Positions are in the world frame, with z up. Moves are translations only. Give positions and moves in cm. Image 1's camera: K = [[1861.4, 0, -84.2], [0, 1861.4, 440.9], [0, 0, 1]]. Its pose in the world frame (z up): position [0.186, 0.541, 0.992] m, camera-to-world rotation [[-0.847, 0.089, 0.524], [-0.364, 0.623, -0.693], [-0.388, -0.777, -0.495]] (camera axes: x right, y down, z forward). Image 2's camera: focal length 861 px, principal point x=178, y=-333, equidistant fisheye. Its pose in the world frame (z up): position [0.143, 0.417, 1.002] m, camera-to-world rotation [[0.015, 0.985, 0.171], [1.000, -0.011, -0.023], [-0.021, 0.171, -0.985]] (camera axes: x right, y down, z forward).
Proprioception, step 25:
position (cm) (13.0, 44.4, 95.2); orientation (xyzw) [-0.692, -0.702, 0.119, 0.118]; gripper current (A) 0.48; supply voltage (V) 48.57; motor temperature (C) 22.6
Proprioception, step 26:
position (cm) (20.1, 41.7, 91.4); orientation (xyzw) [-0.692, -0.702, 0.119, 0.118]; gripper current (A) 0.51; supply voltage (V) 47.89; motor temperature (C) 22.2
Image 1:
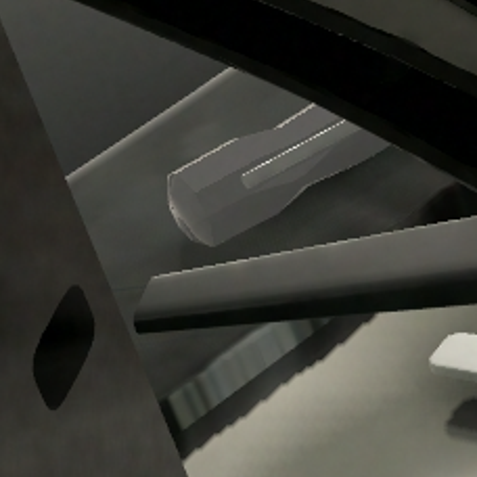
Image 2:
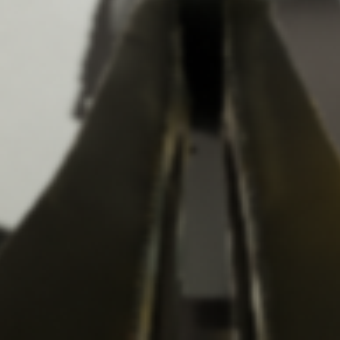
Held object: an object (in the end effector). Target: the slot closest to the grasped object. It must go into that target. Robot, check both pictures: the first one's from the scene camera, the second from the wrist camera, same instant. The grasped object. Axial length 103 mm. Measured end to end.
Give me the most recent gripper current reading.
0.51 A
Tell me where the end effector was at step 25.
(13.0, 44.4, 95.2)
